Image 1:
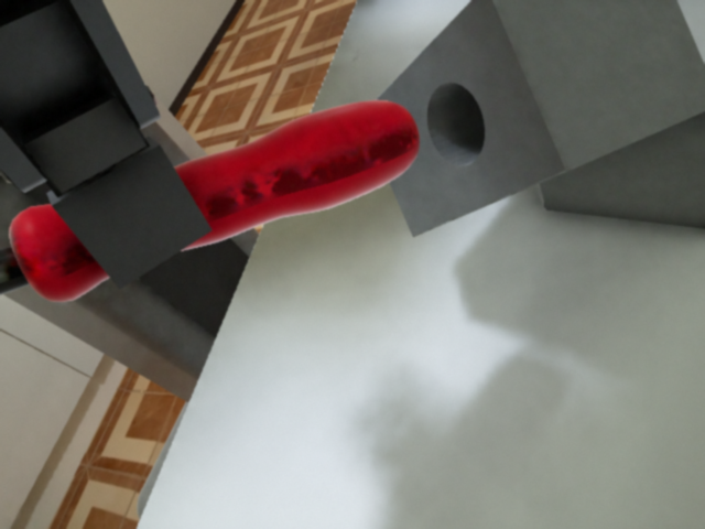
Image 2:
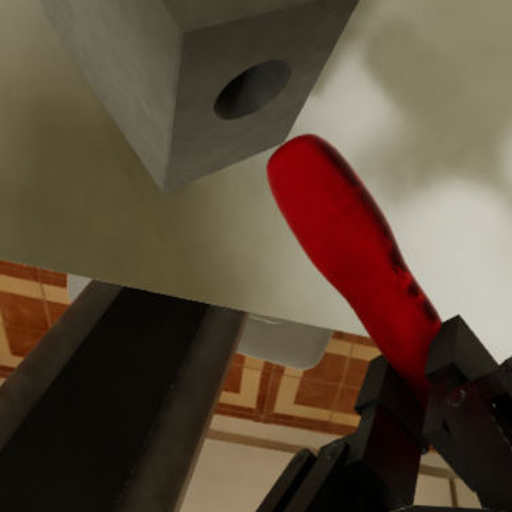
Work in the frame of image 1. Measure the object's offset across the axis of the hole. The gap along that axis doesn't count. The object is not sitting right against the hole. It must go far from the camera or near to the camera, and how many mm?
Far from the camera, by 1.8 mm.
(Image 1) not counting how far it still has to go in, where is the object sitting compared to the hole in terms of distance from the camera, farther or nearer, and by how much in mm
nearer, 1.8 mm
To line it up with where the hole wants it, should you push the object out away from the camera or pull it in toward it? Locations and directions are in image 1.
Push out
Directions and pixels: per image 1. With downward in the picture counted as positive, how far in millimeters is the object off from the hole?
-2.0 mm
